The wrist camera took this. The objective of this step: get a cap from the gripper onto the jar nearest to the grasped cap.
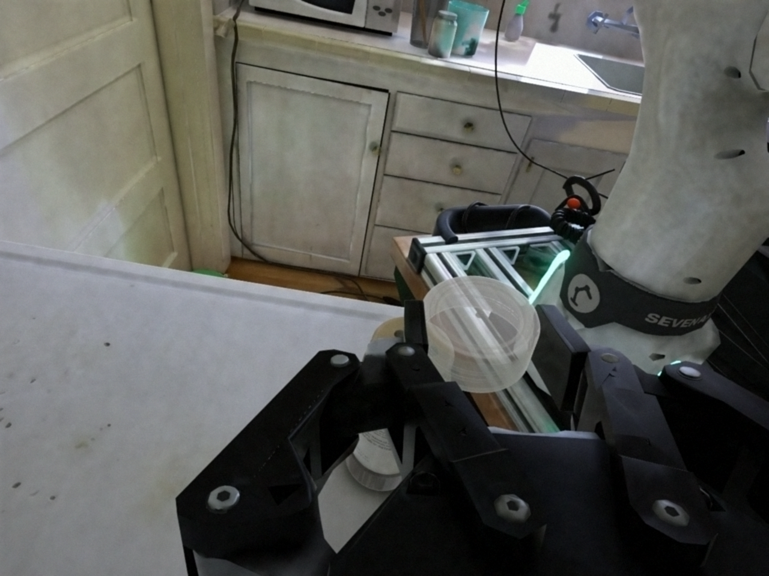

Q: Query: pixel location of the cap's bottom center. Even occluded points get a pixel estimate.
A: (472,345)
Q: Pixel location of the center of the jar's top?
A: (413,345)
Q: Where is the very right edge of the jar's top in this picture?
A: (454,361)
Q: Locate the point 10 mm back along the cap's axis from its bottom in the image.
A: (476,328)
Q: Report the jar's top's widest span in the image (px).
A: 85
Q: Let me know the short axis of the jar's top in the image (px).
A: 62
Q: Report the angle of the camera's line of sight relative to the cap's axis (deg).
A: 41
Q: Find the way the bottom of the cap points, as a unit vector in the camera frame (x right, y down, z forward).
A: [-0.01, 0.72, 0.69]
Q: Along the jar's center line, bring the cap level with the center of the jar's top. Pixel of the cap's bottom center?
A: (455,385)
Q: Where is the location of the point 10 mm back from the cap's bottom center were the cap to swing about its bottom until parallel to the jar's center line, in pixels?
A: (479,327)
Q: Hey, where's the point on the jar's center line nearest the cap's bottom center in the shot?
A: (425,305)
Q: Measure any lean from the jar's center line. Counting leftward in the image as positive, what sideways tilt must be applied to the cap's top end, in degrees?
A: -7°
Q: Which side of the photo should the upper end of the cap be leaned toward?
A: The right.
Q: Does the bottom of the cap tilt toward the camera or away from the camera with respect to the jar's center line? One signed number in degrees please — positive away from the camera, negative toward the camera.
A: 5
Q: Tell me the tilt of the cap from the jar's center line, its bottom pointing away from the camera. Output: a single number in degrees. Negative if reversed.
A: 5
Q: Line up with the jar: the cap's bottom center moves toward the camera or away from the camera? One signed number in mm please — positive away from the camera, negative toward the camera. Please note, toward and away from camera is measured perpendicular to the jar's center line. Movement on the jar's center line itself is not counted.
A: 13.3
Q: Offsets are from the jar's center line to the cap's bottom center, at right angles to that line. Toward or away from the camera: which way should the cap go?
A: Away from the camera
